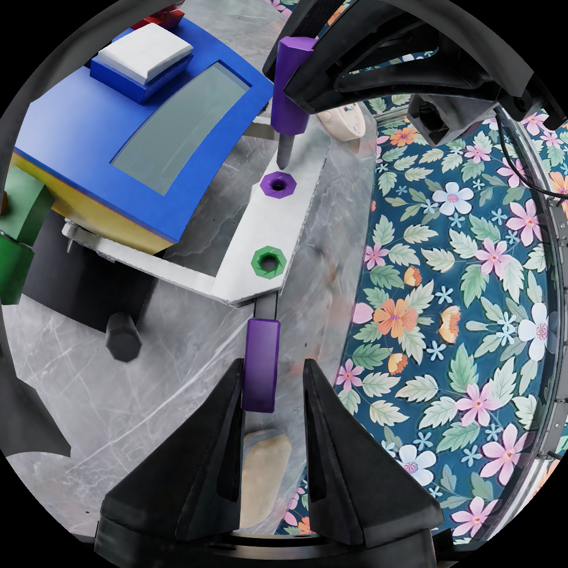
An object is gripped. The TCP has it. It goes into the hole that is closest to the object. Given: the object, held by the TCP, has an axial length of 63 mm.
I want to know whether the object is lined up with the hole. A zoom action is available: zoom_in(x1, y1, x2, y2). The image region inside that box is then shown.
zoom_in(220, 110, 320, 210)
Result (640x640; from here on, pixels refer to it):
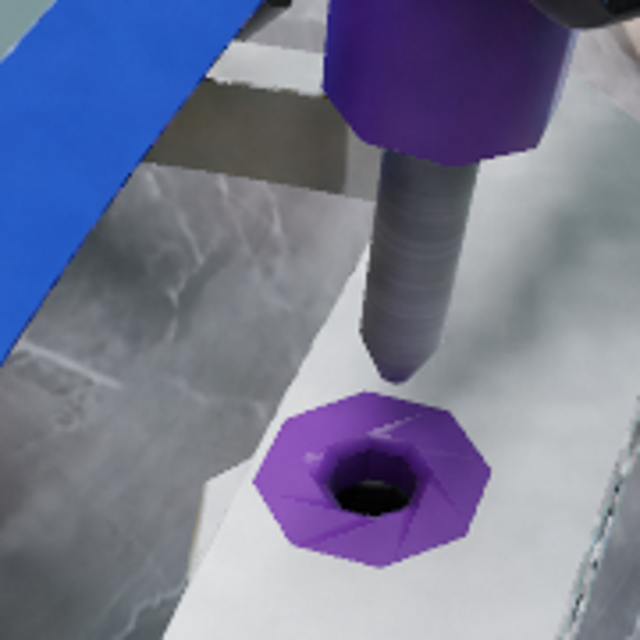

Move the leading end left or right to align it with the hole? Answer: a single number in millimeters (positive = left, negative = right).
1.5

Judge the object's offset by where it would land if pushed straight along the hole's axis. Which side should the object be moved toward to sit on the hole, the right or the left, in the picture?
left

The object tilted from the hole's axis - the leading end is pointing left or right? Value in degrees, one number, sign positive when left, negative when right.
5

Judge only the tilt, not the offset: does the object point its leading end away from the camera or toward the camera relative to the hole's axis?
away

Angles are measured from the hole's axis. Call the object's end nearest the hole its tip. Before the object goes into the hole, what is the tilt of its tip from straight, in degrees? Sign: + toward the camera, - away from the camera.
-5°

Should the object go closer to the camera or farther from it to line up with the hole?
Closer

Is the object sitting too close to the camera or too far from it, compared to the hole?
Too far
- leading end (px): (394, 373)
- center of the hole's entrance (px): (372, 475)
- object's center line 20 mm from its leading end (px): (425, 187)
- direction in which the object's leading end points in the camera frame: [-0.10, 0.16, 0.98]
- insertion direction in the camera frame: [-0.02, 0.25, 0.97]
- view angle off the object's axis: 39°
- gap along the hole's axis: 7.2 mm
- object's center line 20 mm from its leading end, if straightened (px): (400, 168)
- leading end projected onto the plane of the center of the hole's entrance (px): (393, 434)
